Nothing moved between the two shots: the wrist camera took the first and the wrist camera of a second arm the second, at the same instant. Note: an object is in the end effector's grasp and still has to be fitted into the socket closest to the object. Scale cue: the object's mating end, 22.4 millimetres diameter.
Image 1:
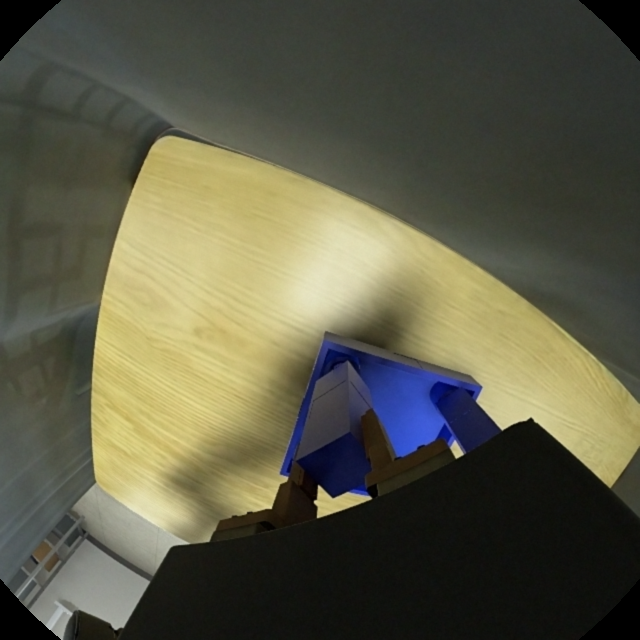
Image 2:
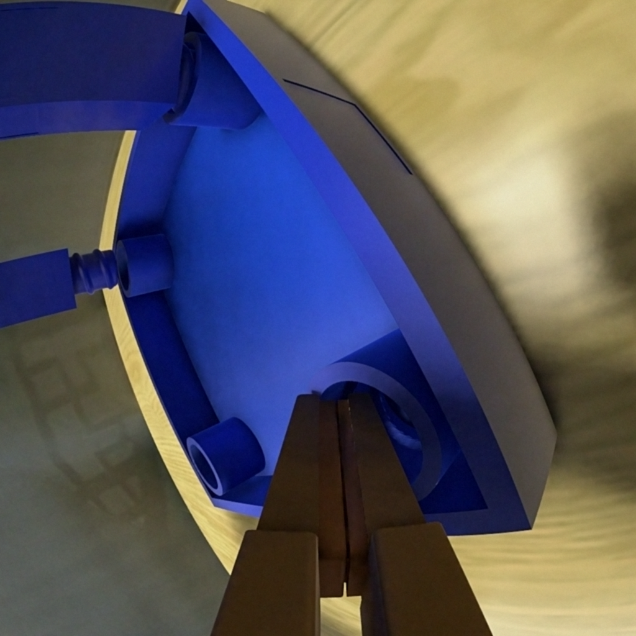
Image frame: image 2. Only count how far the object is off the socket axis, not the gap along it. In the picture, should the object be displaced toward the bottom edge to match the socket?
Yes
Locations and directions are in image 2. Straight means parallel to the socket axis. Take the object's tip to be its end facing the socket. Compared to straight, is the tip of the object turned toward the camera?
Yes
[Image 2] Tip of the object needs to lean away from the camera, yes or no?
Yes
